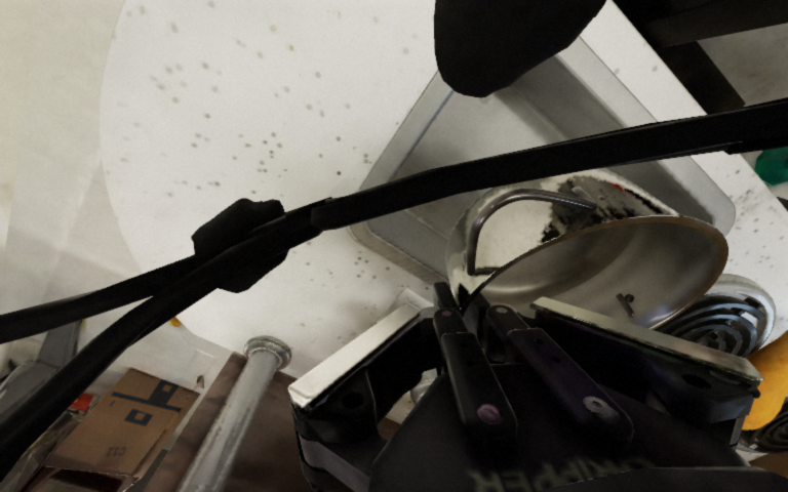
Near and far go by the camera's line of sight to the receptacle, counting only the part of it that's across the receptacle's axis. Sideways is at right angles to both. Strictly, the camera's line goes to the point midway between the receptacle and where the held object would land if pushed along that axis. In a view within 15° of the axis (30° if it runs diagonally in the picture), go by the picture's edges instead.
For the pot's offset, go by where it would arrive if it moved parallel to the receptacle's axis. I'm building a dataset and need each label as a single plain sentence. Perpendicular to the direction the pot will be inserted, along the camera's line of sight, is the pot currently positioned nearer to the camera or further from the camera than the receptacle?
It is positioned nearer to the camera.
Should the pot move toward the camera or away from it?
away
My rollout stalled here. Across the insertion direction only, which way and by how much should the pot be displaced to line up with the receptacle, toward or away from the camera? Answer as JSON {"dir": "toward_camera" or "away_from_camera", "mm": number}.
{"dir": "away_from_camera", "mm": 15.0}
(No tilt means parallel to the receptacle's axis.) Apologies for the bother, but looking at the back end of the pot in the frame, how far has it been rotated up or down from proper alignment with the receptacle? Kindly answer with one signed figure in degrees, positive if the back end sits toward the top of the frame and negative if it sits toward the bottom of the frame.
-10°
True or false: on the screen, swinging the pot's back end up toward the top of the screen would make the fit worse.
False
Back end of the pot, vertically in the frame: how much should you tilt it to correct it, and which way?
10°, up
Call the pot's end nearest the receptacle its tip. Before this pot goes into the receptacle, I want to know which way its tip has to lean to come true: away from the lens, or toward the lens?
Away from the lens
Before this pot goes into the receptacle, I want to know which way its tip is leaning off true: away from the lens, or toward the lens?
Toward the lens
